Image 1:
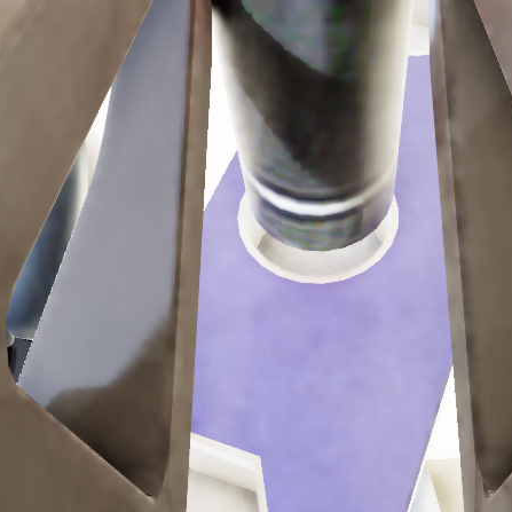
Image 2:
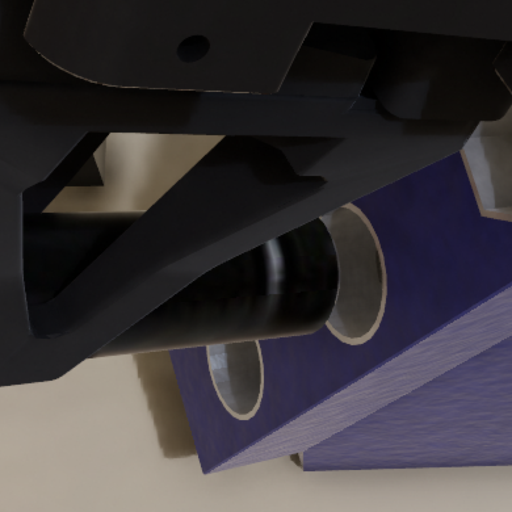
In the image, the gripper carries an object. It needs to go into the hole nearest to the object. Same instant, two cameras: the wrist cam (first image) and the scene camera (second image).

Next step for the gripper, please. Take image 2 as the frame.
Tilt the object's back end 3.1° down in the image and 5.0° away from the camera, pivoting on its leading end. Shift the object 0.1 cm down in the image and 0.1 cm away from the camera. Then slide it straight in.
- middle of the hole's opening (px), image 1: (318, 214)
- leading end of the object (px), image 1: (320, 191)
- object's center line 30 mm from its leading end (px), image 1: (313, 62)
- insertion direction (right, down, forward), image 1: [0.01, 0.52, 0.85]
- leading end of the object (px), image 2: (308, 270)
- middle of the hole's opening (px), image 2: (345, 273)
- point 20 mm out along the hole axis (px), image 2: (246, 287)
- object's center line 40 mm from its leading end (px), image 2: (94, 285)
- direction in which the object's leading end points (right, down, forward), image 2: [0.76, -0.09, 0.64]
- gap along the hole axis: 0.8 cm
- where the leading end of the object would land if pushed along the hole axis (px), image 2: (347, 265)
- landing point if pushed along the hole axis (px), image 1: (321, 222)
